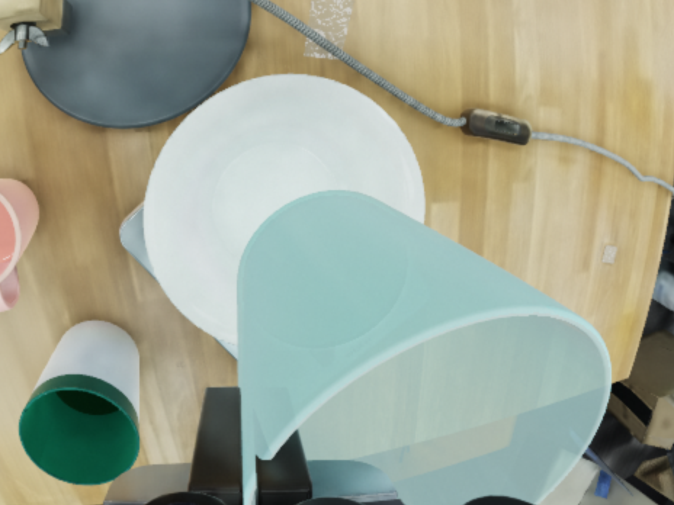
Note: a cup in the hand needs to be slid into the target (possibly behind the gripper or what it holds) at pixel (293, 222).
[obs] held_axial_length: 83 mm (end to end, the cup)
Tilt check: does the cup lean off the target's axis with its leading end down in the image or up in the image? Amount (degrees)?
up, 8°

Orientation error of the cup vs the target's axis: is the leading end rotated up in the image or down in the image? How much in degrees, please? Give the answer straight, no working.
up, 8°

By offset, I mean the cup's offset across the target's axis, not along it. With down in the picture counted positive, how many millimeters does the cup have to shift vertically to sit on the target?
8.7 mm

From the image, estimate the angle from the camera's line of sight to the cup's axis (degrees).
33°

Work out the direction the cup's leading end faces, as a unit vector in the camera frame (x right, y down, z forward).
[-0.23, -0.57, 0.79]

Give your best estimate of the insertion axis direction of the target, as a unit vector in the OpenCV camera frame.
[-0.23, -0.46, 0.86]

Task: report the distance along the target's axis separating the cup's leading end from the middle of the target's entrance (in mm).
108.0 mm

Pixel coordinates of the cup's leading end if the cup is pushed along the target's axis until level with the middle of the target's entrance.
(266, 207)

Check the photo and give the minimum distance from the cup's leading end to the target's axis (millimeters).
16.8 mm
